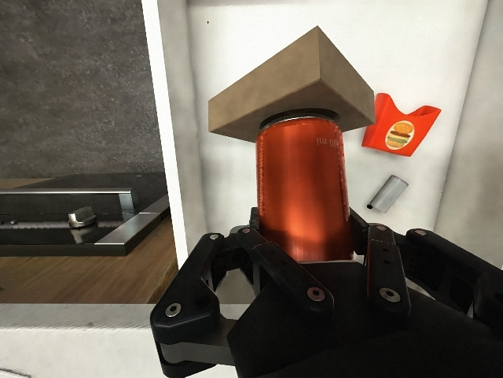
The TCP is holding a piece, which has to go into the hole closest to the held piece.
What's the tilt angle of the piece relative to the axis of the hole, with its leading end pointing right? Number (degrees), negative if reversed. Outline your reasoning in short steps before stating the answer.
Leading end at [295, 129]
50 mm back along its center line: [300, 191]
If it were straight, that would be at [298, 191]
The difference has a component of 1.4 px right
At about 1.32 px/mm, that's 1.4 / 1.32 = 1.1 mm
Its rear end leans asin(1.1 / 50) = 1° that way, so its leading end points left
=> -1
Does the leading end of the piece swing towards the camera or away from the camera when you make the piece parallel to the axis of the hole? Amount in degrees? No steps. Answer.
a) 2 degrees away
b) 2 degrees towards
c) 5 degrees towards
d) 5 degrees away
c
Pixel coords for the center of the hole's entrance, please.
[298, 125]
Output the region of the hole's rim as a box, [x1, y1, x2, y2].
[259, 108, 340, 137]
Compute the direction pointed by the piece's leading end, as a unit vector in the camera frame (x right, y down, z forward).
[-0.03, -0.99, 0.14]
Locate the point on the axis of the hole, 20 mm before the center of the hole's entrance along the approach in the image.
[299, 148]
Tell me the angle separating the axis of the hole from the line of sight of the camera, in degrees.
71
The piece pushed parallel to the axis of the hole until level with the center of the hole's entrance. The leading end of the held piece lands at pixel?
[295, 120]
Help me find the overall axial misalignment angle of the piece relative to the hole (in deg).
5
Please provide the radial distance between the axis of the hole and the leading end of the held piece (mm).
12.2
